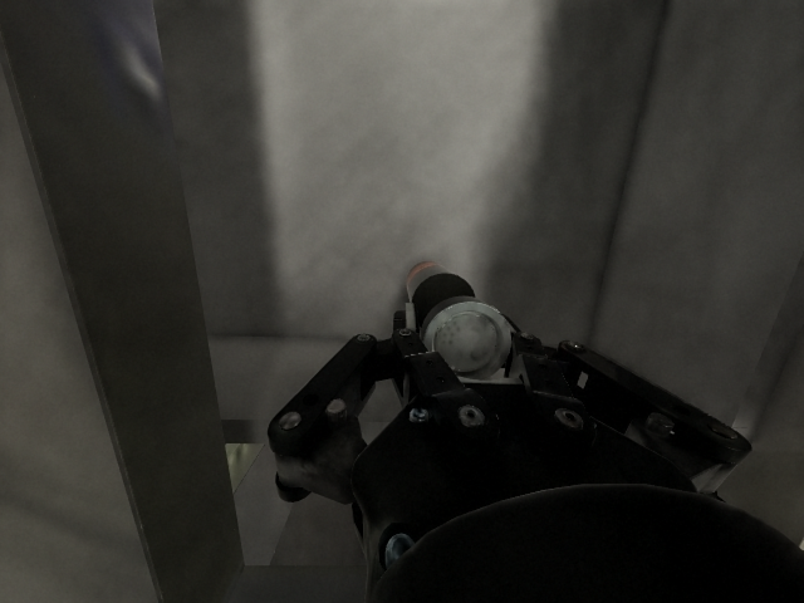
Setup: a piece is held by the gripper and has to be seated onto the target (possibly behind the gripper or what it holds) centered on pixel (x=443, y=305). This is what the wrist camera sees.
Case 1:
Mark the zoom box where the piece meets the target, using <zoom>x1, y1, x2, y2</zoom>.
<zoom>400, 270, 540, 410</zoom>
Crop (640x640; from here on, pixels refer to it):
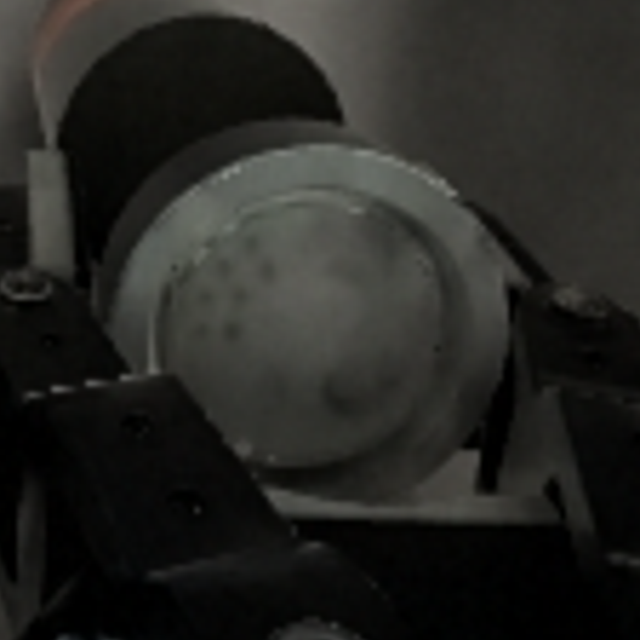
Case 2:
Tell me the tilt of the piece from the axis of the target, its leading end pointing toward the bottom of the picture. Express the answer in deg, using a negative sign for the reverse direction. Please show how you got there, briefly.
Leading end at [278, 297]
10 mm back along its center line: [301, 334]
If it were straight, that would be at [301, 334]
The difference has a component of 0.0 px toward the top of the picture
At about 9.17 px/mm, that's 0.0 / 9.17 = 0.0 mm
Its back end leans asin(0.0 / 10) = 0° that way
Answer: 0
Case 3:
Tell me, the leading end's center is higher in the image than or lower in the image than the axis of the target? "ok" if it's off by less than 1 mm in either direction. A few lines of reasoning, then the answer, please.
Leading end at [278, 297], target at [201, 161]
Gap along the axis ≈ 33.6 mm
Pushed straight on, it lands at [221, 205]
Its miss has a component of 44.1 px toward the bottom of the picture
Scale that way ≈ 7.07 px/mm
Offset = 44.1 / 7.07 = 6.2 mm
Answer: Lower
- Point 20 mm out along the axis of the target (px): [229, 206]
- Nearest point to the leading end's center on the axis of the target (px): [254, 243]
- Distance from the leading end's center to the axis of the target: 7.0 mm
